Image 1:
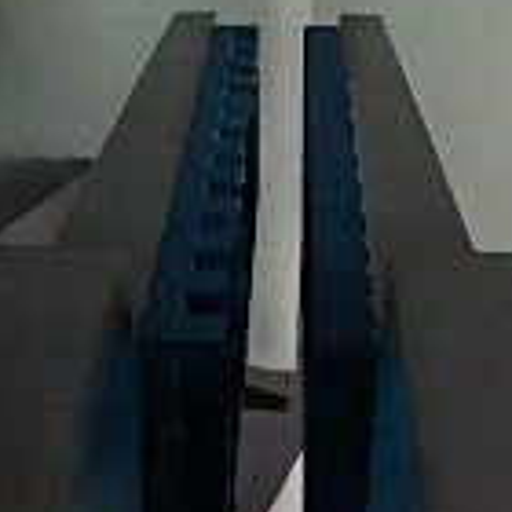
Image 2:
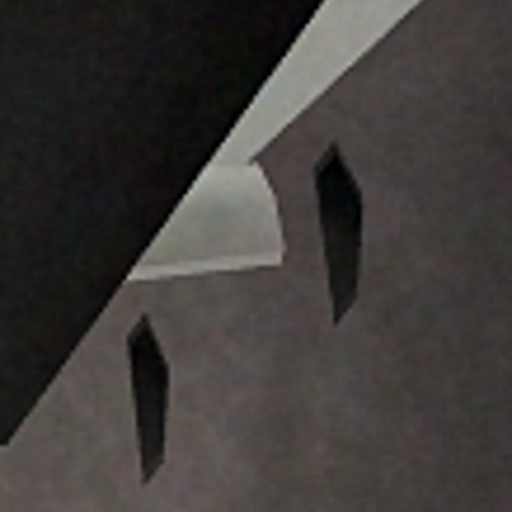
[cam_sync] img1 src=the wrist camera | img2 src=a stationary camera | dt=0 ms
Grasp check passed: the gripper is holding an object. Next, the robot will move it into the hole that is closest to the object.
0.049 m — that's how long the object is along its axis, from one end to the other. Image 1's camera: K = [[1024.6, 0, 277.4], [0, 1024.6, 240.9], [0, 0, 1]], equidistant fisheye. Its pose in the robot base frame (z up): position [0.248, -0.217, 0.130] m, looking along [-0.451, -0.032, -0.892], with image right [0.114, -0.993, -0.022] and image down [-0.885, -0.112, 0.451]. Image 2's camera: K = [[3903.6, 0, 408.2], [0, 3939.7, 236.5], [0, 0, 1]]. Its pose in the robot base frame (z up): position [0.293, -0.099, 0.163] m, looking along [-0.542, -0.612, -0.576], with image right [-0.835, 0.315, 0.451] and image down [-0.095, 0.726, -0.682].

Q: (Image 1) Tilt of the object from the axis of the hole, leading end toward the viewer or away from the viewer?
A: Toward

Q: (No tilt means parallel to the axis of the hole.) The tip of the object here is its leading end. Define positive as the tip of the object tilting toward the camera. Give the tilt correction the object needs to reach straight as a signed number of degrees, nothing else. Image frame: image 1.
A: -10

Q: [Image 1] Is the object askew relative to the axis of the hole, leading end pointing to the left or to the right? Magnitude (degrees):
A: 9° right

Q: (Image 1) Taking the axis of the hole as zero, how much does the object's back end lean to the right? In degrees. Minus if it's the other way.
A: -9

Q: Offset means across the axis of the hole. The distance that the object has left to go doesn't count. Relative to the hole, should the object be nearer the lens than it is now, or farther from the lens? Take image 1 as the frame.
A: Nearer

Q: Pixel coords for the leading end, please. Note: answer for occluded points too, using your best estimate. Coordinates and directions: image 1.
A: x=270, y=367

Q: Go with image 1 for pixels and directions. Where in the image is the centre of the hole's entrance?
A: x=243, y=396

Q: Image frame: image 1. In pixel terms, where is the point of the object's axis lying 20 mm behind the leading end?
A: x=271, y=157

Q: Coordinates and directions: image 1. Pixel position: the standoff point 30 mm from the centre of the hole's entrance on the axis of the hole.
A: x=293, y=94

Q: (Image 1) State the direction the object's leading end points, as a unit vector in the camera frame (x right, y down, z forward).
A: [-0.01, 0.96, 0.28]

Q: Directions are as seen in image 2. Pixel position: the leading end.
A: x=272, y=210

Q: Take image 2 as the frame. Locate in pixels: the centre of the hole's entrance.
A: x=343, y=225

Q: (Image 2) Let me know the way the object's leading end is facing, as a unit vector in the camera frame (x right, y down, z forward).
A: [0.86, -0.11, 0.49]

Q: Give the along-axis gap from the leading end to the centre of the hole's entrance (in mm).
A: 3

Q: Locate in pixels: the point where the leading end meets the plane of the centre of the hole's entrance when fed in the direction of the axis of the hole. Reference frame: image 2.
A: x=317, y=216

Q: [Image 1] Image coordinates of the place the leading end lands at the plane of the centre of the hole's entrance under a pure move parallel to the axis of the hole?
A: x=266, y=389
